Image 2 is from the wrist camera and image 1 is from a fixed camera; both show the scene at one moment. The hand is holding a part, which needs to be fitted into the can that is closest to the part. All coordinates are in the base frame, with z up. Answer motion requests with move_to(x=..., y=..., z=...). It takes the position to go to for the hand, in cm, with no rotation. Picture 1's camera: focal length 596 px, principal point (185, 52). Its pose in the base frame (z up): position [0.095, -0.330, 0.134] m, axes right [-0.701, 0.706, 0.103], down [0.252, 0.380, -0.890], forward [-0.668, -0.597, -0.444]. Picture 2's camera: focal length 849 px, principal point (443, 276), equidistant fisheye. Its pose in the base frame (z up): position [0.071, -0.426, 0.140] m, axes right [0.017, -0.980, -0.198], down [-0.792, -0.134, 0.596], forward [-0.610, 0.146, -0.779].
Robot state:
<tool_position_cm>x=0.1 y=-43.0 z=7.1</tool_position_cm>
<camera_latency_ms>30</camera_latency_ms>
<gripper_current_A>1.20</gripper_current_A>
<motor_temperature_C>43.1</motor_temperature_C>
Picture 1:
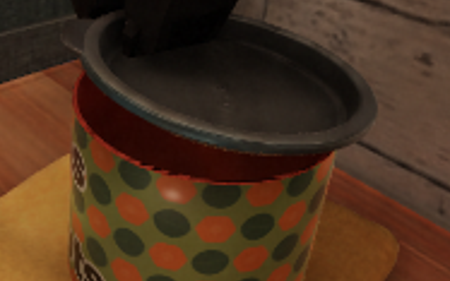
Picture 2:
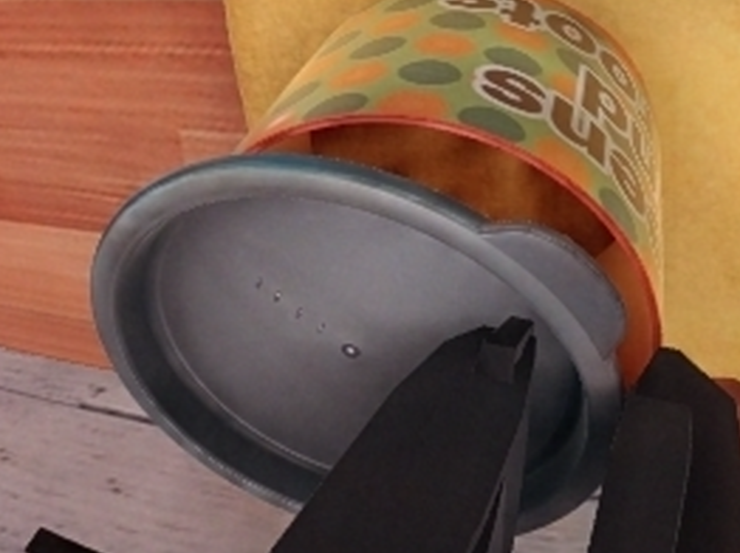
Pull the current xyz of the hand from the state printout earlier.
x=0.1 y=-43.0 z=7.1
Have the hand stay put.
move_to(x=0.1, y=-43.0, z=7.1)
